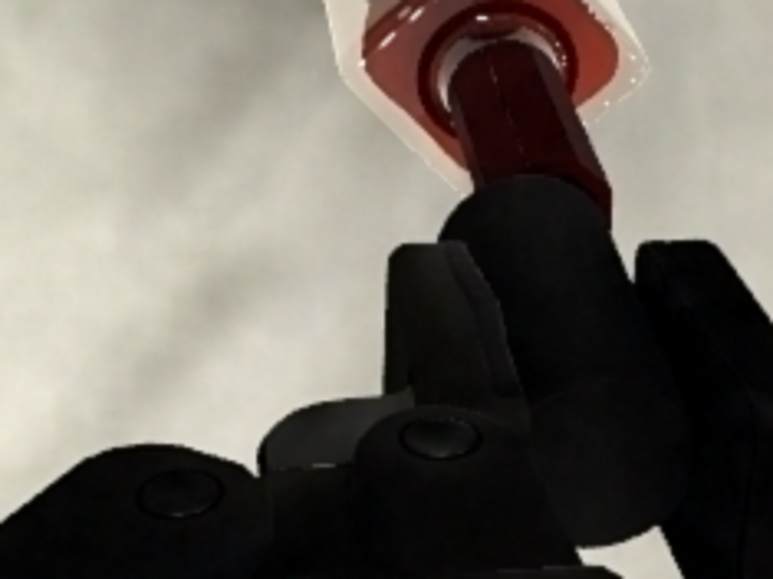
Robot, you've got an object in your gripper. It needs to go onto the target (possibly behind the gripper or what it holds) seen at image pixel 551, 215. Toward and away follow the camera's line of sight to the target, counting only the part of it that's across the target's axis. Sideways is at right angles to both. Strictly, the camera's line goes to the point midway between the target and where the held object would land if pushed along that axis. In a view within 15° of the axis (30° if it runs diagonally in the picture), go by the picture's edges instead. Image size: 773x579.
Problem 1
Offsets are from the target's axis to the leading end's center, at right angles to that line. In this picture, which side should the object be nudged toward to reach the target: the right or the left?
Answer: It should be nudged toward the right.
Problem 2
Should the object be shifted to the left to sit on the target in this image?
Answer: No
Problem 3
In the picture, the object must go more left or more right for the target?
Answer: More right
